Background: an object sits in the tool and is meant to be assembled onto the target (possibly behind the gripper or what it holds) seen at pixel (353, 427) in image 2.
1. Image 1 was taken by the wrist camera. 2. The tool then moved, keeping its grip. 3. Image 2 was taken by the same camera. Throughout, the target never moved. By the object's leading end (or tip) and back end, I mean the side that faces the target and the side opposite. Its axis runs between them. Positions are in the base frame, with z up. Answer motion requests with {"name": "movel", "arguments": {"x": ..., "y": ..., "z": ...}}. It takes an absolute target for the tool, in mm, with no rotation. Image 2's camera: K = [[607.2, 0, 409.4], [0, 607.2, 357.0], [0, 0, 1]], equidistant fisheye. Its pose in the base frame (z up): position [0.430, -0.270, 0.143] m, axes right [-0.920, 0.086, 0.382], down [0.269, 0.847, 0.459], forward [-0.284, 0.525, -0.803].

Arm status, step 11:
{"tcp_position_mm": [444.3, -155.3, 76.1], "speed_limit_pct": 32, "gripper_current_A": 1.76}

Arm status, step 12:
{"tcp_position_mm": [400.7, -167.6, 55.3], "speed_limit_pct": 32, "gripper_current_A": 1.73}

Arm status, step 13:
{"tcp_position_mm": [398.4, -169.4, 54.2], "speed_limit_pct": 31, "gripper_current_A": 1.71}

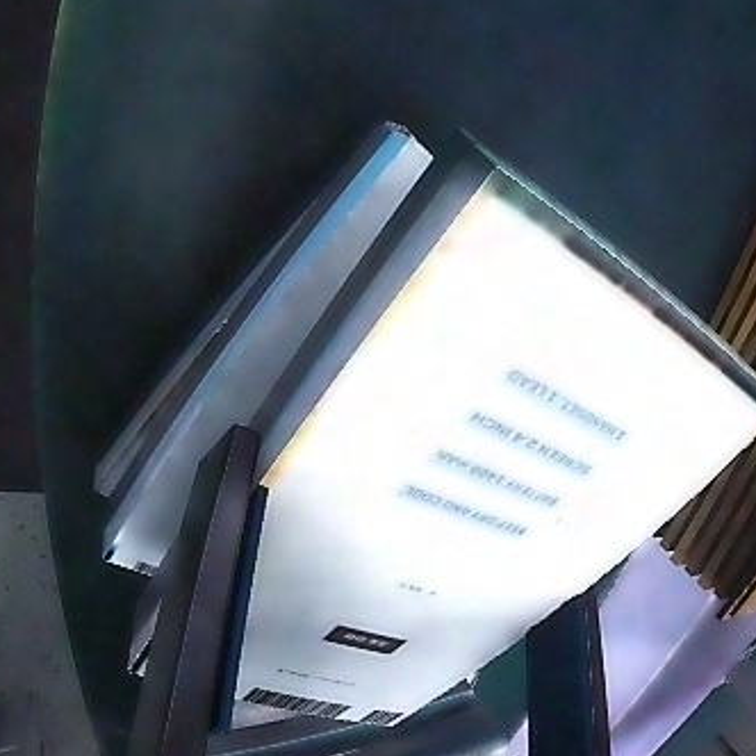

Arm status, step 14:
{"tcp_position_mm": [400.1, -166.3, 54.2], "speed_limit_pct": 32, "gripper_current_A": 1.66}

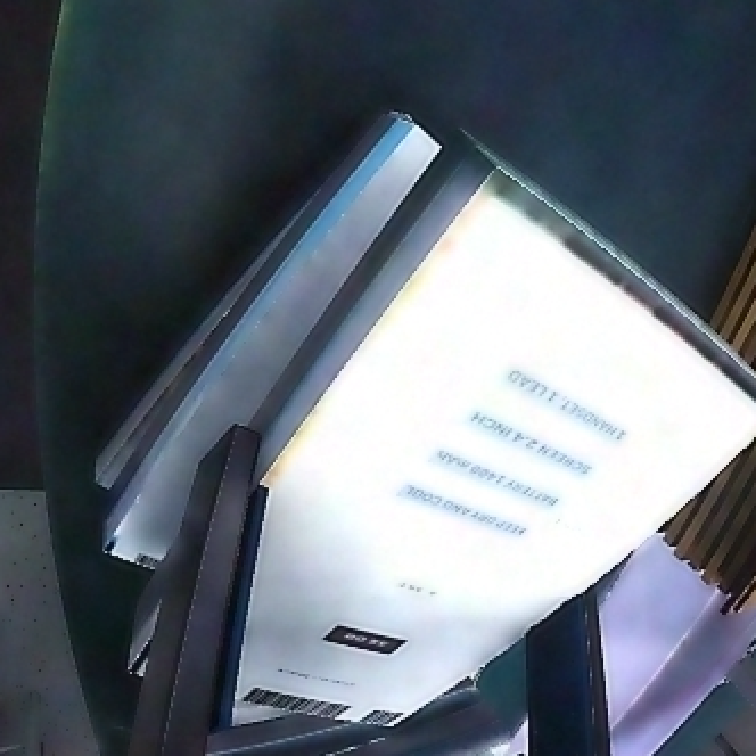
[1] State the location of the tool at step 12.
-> [400.7, -167.6, 55.3]

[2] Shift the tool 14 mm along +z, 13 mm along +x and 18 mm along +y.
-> {"name": "movel", "arguments": {"x": 413.1, "y": -148.3, "z": 68.2}}

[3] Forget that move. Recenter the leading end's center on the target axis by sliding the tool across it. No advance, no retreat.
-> {"name": "movel", "arguments": {"x": 401.7, "y": -161.8, "z": 54.2}}
